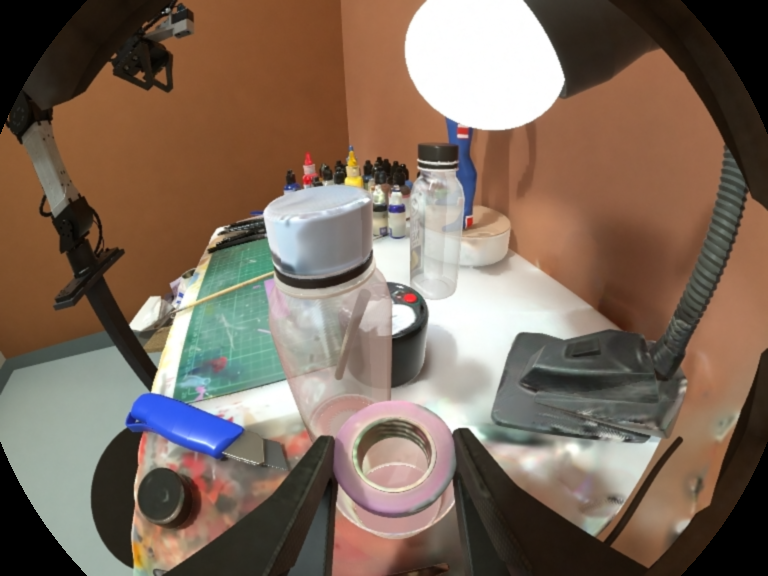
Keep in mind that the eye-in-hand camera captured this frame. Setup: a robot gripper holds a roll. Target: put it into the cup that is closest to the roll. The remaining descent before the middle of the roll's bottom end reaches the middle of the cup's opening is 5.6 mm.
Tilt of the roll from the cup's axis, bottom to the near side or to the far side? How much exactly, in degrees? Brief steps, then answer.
Bottom at [395, 466]
10 mm back along its center line: [394, 459]
If it were straight, that would be at [394, 457]
The difference has a component of 2.0 px to the near side
At about 2.46 px/mm, that's 2.0 / 2.46 = 0.8 mm
Its rear end leans asin(0.8 / 10) = 5° that way, so its bottom points to the far side
Answer: Far side, 5 degrees
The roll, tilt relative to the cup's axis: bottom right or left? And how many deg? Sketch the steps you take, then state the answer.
Bottom at [395, 466]
10 mm back along its center line: [394, 459]
If it were straight, that would be at [394, 457]
The difference has a component of 0.1 px left
At about 2.82 px/mm, that's 0.1 / 2.82 = 0.0 mm
Its rear end leans asin(0.0 / 10) = 0° that way
Answer: 0 degrees
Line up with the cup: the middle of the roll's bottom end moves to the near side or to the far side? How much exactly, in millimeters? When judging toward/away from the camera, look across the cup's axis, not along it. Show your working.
Bottom at [395, 466], cup at [394, 471]
Gap along the axis ≈ 5.6 mm
Pushed straight in, it lands at [395, 470]
Its miss has a component of 0.8 px to the far side
Scale that way ≈ 2.2 px/mm
Offset = 0.8 / 2.2 = 0.4 mm
Answer: Near side, 0.4 mm
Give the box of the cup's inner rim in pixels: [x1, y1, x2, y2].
[329, 417, 460, 532]
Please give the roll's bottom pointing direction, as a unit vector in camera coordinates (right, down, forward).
[0.04, 0.78, 0.62]
